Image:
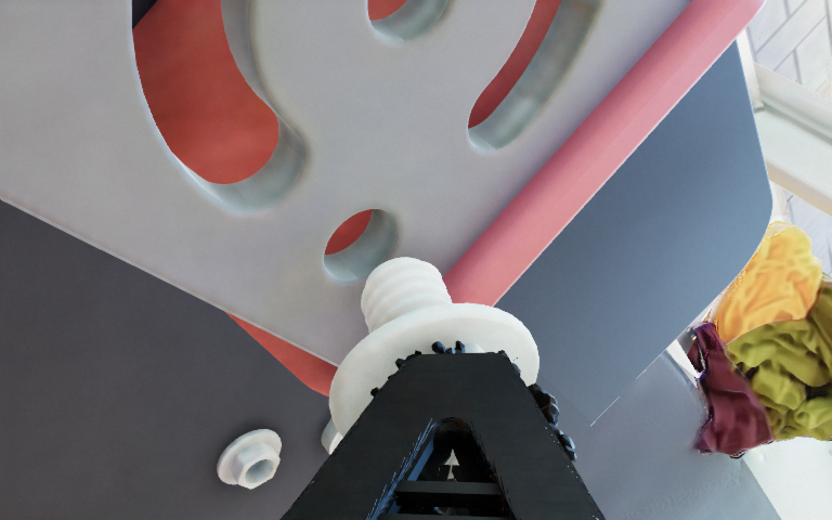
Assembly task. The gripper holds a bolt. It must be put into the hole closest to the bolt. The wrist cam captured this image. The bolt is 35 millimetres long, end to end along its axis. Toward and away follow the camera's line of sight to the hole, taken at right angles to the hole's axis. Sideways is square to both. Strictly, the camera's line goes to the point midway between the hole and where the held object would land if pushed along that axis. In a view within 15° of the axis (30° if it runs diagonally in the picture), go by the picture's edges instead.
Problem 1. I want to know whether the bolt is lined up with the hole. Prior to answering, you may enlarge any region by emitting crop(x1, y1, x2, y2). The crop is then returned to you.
crop(270, 170, 520, 420)
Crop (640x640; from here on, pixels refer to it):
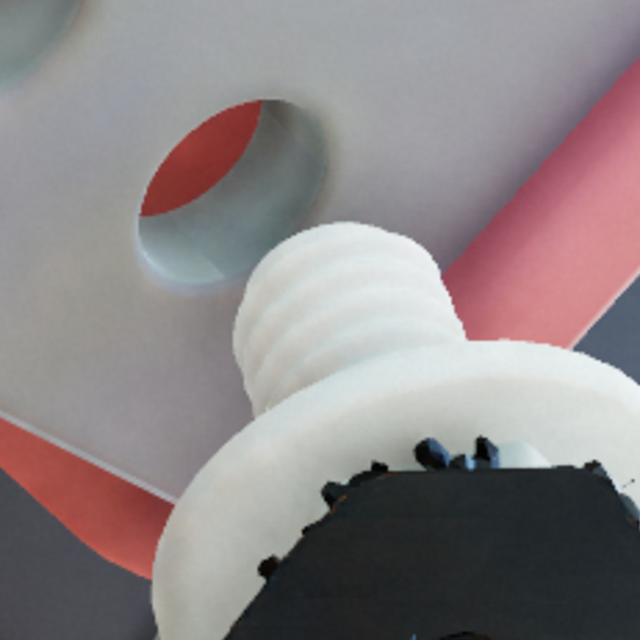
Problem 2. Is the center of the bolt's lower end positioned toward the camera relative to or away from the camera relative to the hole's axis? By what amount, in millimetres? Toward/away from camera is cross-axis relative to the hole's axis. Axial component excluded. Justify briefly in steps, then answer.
Leading end at [333, 291], hole at [236, 196]
Gap along the axis ≈ 9.5 mm
Pushed straight in, it lands at [260, 217]
Its miss has a component of 32.0 px away from the camera
Scale that way ≈ 9.1 px/mm
Offset = 32.0 / 9.1 = 3.5 mm
Final answer: away, 3.5 mm
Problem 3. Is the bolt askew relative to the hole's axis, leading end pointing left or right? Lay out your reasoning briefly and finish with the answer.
Leading end at [333, 291]
10 mm back along its center line: [370, 391]
If it were straight, that would be at [417, 374]
The difference has a component of 44.3 px left
At about 14.98 px/mm, that's 44.3 / 14.98 = 3.0 mm
Its rear end leans asin(3.0 / 10) = 17° that way, so its leading end points right
Final answer: right
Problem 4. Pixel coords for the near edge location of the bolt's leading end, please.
[285, 235]
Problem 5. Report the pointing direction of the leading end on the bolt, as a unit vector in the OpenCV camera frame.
[-0.26, -0.65, 0.72]
